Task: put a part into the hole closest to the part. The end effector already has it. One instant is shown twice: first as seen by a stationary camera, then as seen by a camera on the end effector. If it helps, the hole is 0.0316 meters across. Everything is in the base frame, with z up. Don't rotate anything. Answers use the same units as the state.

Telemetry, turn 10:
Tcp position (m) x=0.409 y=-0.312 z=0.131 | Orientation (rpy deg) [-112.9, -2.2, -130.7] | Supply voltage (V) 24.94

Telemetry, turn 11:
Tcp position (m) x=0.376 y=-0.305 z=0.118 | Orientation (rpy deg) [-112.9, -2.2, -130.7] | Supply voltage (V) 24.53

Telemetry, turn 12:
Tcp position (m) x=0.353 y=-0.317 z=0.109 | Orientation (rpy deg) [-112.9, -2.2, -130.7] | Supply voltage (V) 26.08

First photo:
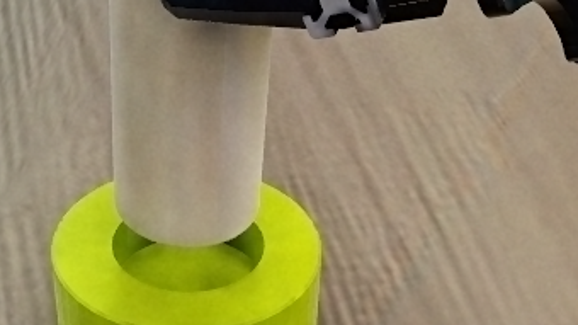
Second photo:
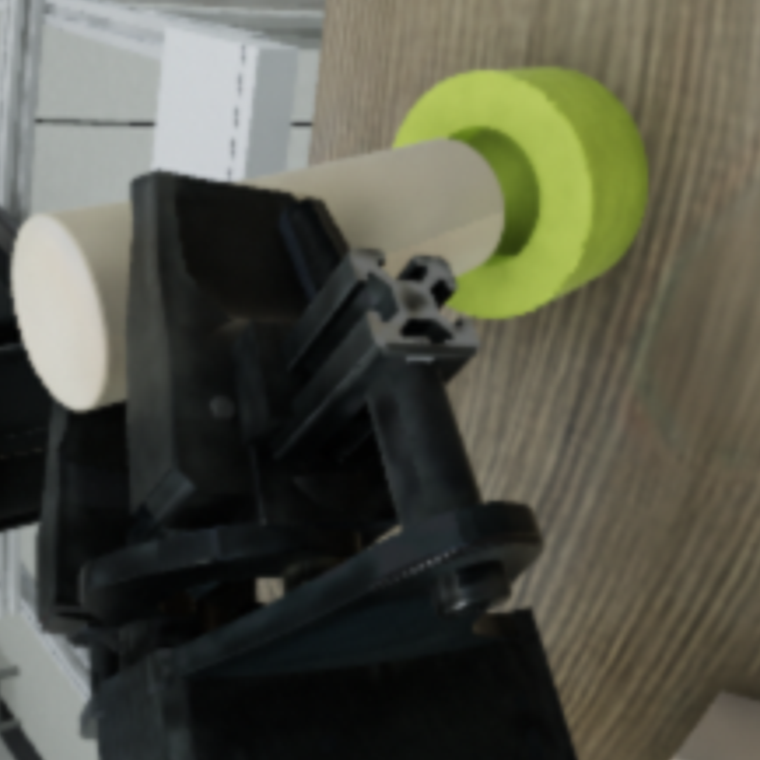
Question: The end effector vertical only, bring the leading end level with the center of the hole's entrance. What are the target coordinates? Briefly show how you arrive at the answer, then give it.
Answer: Now at x=0.353 y=-0.317 z=0.109
Move by x=0.000 y=0.000 z=-0.011
x: 0.353 + 0.000 = 0.353
y: -0.317 + 0.000 = -0.317
z: 0.109 - 0.011 = 0.098
=> x=0.353 y=-0.317 z=0.098
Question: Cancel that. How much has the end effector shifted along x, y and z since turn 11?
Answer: x=-0.023 y=-0.012 z=-0.009
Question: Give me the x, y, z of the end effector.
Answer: x=0.353 y=-0.317 z=0.109
